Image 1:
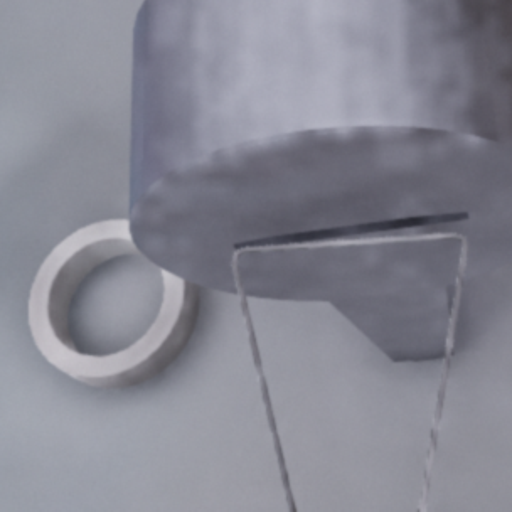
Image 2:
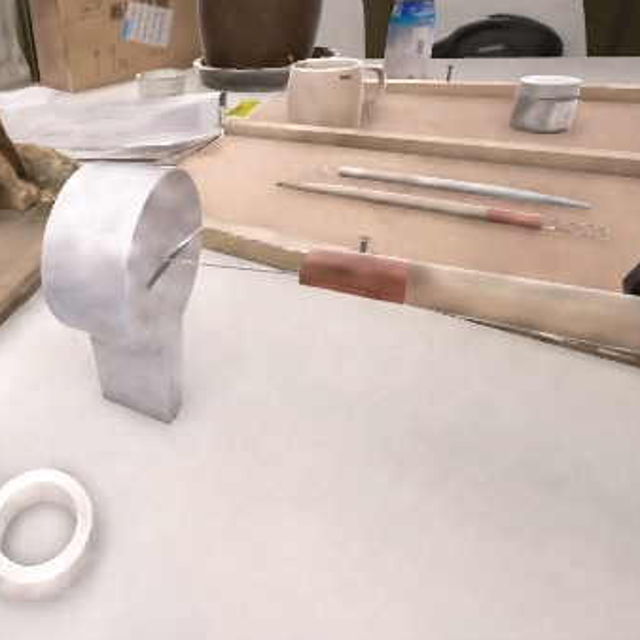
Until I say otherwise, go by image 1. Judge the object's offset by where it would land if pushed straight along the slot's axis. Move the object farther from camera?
Yes

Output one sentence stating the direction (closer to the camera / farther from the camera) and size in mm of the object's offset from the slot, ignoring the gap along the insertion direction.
The object is 10 mm closer to the camera.

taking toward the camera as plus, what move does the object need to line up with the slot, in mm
-10 mm

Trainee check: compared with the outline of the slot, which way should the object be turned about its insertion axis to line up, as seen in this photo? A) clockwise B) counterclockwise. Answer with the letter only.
B
